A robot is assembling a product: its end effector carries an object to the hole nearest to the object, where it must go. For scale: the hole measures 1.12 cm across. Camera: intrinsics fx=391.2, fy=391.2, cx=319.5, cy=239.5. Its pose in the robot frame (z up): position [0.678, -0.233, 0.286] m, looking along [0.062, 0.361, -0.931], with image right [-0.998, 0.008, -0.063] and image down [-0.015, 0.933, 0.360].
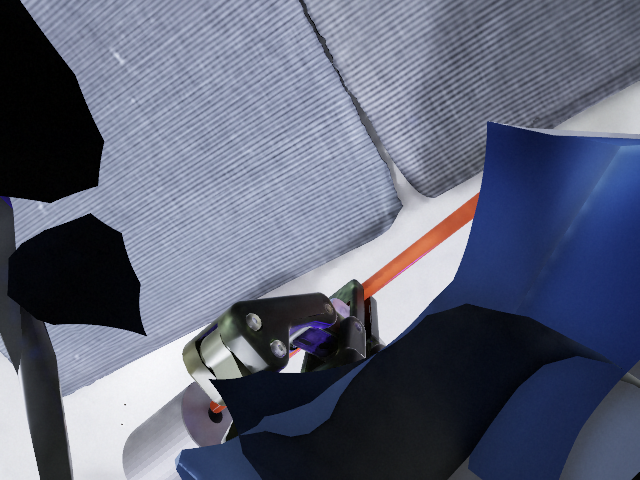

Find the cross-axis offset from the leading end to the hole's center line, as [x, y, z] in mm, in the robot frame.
[-1.9, 2.1, 3.1]
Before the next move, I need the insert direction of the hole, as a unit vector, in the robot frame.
[0.73, 0.68, 0.00]
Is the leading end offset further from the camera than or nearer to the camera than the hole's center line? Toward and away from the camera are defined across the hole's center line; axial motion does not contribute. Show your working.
Leading end at [215, 406], hole at [215, 414]
Gap along the axis ≈ 1.5 mm
Pushed straight in, it lands at [213, 407]
Its miss has a component of 2.0 px further from the camera
Scale that way ≈ 1.19 px/mm
Offset = 2.0 / 1.19 = 1.7 mm
So: Further
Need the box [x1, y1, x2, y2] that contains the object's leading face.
[209, 400, 220, 413]
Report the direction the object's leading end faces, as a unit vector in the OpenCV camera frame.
[-0.73, 0.62, 0.29]
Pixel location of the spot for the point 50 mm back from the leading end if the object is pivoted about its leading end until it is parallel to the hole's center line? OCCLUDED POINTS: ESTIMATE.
[270, 364]
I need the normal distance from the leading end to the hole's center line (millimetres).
4.2 mm
